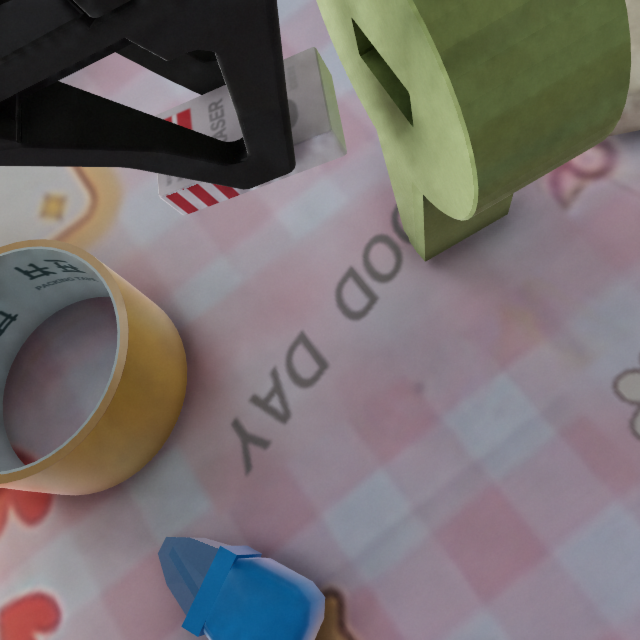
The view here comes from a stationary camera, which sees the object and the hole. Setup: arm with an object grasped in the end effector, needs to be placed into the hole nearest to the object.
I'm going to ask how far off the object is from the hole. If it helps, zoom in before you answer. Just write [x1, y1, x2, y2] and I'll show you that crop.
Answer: [200, 0, 460, 260]
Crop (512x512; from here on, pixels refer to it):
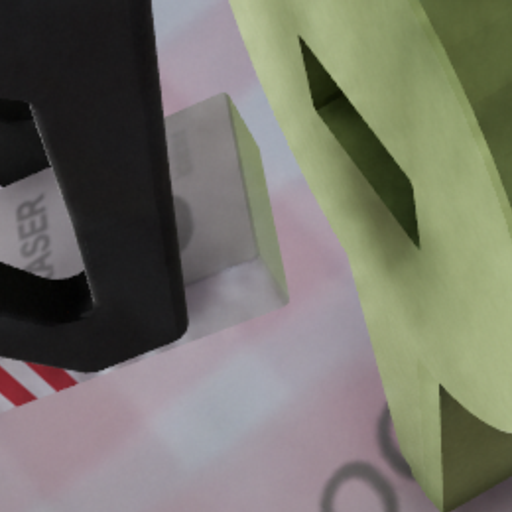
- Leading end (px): [259, 196]
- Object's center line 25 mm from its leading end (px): [76, 270]
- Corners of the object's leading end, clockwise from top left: [226, 86], [259, 144], [292, 306], [259, 256]
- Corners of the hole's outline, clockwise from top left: [297, 31], [412, 183], [421, 253], [313, 108]
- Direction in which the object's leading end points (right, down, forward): [0.92, -0.27, -0.30]
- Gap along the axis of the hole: 14 mm
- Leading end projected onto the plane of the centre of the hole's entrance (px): [358, 138]
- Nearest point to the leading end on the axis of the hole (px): [260, 201]
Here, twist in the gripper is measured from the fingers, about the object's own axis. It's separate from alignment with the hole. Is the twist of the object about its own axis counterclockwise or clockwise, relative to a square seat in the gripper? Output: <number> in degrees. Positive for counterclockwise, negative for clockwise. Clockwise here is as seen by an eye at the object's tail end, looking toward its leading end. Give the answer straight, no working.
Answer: +1
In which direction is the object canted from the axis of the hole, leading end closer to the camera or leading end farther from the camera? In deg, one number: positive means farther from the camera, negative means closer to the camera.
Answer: -20
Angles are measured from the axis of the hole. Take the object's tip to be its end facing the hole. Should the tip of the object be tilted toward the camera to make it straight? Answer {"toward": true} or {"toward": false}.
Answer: {"toward": false}
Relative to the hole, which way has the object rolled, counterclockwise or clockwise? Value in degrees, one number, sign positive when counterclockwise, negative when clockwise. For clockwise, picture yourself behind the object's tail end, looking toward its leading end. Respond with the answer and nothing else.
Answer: +2
